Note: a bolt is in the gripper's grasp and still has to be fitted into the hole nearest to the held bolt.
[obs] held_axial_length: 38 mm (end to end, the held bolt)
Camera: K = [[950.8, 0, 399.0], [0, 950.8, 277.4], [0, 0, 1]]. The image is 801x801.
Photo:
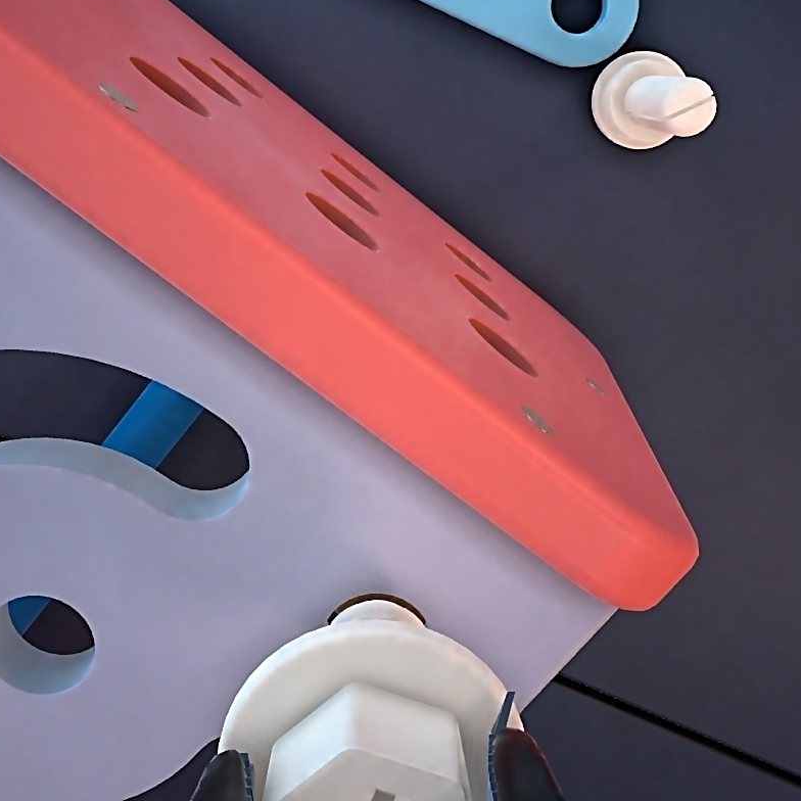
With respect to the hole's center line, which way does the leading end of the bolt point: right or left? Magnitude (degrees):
0 deg

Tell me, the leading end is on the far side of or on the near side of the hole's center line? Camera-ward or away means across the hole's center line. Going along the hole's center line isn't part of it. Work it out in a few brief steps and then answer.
Leading end at (374, 641), hole at (376, 643)
Gap along the axis ≈ 5.5 mm
Pushed straight in, it lands at (375, 617)
Its miss has a component of 25.9 px to the near side
Scale that way ≈ 6.42 px/mm
Offset = 25.9 / 6.42 = 4.0 mm
So: near side

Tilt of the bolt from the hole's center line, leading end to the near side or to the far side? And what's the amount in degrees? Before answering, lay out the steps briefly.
If it were straight, the bolt would be seen about 34° from end-on
It's seen about 29° from end-on
Its rear end leans 34 - 29 = 5° to the near side, so its leading end points to the far side
So: 5 deg to the far side

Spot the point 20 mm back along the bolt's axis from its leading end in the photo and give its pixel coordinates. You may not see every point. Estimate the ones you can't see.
(370, 734)

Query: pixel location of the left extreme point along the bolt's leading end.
(325, 639)
